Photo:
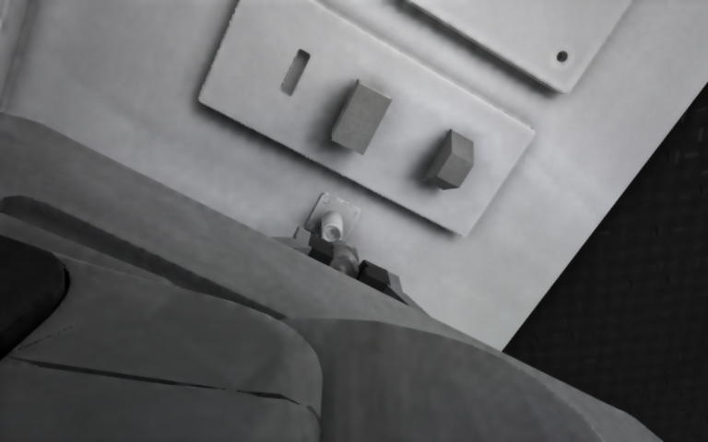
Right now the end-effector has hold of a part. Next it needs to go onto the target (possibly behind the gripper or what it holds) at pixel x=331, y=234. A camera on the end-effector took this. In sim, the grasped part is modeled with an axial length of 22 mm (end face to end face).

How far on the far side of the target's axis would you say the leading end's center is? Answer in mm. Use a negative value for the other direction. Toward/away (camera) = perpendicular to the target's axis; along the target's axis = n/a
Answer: 9.6
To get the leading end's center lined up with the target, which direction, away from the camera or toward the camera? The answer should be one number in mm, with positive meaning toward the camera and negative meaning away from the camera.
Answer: 9.6
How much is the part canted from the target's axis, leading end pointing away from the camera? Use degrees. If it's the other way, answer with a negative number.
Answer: 5
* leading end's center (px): (340, 258)
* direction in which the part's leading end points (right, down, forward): [-0.02, -0.27, 0.96]
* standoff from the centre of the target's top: 1.4 mm
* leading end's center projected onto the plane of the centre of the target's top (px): (340, 257)
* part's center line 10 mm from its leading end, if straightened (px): (340, 270)
